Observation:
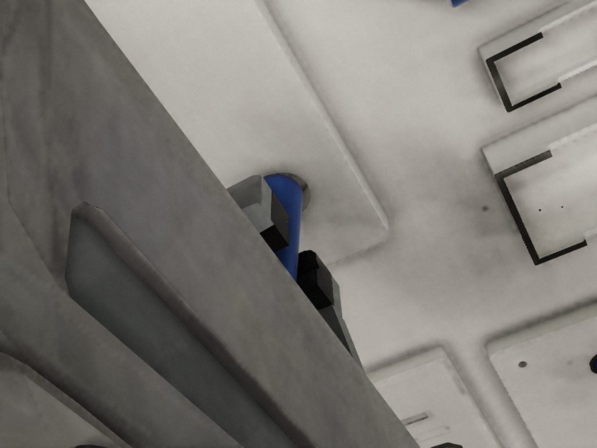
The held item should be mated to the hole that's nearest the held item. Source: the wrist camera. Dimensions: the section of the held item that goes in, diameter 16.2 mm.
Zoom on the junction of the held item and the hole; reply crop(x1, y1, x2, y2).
crop(200, 130, 310, 240)
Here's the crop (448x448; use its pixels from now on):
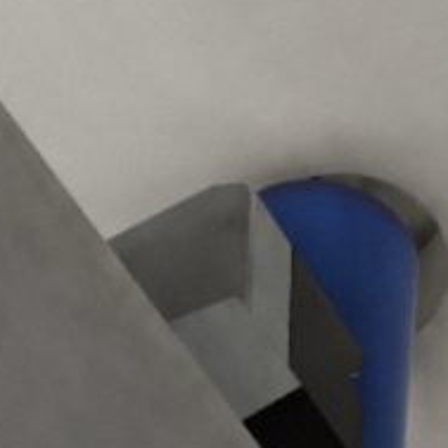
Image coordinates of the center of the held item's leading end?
[316, 259]
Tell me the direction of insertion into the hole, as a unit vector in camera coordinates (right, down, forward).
[0.03, -0.53, 0.84]
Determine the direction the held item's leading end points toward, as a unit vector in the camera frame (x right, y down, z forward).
[0.05, -0.64, 0.77]
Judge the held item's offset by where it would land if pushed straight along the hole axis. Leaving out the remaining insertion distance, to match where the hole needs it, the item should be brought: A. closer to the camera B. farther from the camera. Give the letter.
B
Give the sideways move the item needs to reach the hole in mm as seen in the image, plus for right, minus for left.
+2.3 mm
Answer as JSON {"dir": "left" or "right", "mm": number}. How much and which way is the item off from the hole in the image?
{"dir": "left", "mm": 2.3}
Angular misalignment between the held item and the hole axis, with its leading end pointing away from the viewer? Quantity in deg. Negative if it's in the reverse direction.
-8
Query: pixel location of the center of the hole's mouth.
[344, 268]
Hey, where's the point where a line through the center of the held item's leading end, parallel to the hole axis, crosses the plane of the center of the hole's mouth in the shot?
[318, 241]
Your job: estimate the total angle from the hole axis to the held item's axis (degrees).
8
